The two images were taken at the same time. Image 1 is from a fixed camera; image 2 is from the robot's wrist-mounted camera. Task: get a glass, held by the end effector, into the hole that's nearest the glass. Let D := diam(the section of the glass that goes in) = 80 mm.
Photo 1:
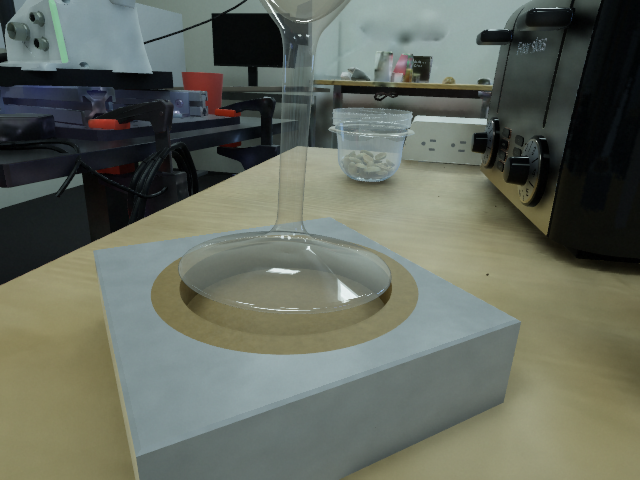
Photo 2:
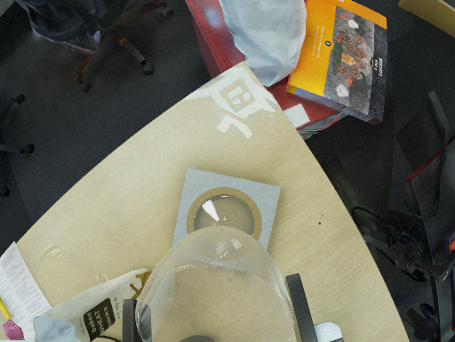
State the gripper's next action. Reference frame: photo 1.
Swing the glass's tail end 3° left and 3° towards the camera, pivoting on its leading end. Then slide it straight in.
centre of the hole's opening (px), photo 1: (287, 278)
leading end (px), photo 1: (287, 267)
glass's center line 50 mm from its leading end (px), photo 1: (294, 134)
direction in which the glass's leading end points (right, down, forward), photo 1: [-0.08, 0.95, 0.30]
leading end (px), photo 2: (223, 225)
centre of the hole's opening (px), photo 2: (223, 225)
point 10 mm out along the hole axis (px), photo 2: (223, 226)
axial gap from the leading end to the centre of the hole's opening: 5 mm
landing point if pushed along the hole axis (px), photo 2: (224, 224)
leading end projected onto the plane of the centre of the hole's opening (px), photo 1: (286, 278)
